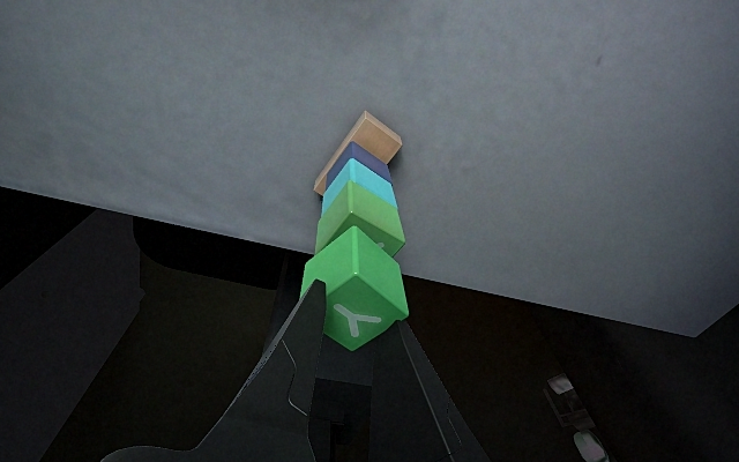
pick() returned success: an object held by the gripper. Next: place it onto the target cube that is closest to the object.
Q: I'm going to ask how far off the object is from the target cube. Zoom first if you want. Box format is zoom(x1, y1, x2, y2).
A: zoom(290, 190, 460, 360)
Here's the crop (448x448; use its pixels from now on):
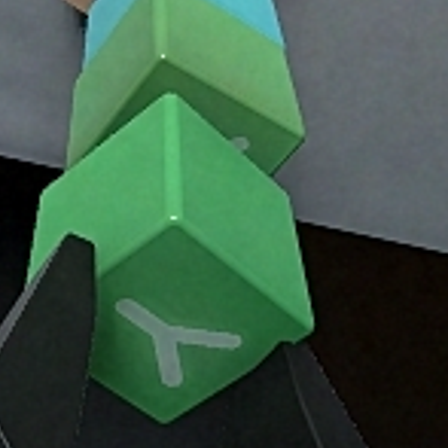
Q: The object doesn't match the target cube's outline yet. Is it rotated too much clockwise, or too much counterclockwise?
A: It's rotated too much clockwise.
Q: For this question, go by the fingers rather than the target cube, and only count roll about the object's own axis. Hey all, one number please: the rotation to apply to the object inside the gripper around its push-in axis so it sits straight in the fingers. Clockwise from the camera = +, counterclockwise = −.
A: -15°
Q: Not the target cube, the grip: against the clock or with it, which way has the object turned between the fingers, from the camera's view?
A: with
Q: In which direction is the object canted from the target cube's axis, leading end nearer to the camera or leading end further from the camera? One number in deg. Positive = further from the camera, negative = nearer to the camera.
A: 0
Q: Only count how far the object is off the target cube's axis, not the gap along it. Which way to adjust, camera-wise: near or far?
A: Near.
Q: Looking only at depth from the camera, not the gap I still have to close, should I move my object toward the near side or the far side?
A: Toward the near side.
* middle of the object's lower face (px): [165, 194]
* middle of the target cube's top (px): [185, 159]
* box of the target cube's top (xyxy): [59, 50, 312, 251]
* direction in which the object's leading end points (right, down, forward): [-0.06, -0.55, 0.83]
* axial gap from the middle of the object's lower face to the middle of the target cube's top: 0.3 cm
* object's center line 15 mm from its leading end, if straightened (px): [168, 259]
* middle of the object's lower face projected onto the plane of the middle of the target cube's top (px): [165, 182]
